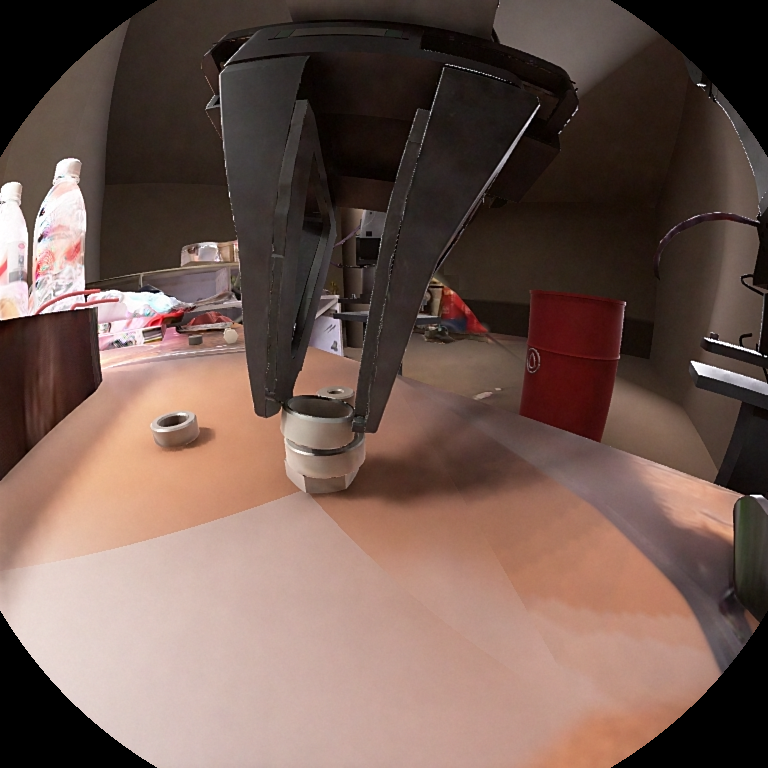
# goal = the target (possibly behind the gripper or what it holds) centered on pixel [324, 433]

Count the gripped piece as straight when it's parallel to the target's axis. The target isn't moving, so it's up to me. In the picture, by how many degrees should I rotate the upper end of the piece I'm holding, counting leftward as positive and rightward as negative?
10°

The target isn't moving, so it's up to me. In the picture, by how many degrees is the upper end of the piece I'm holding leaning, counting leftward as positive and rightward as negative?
-10°

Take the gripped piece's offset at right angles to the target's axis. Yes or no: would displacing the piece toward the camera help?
No

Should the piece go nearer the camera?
No

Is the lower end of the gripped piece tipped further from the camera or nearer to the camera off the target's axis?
nearer

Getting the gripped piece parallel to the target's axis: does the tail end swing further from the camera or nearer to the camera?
nearer
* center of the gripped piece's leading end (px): [317, 433]
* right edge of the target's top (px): [364, 430]
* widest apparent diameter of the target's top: 81 px
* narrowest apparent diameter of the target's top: 36 px
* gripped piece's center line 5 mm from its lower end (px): [319, 414]
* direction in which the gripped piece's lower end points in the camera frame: [-0.17, 0.96, 0.22]
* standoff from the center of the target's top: 3.8 mm
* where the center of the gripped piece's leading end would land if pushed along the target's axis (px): [318, 447]
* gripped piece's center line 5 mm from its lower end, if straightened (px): [315, 414]
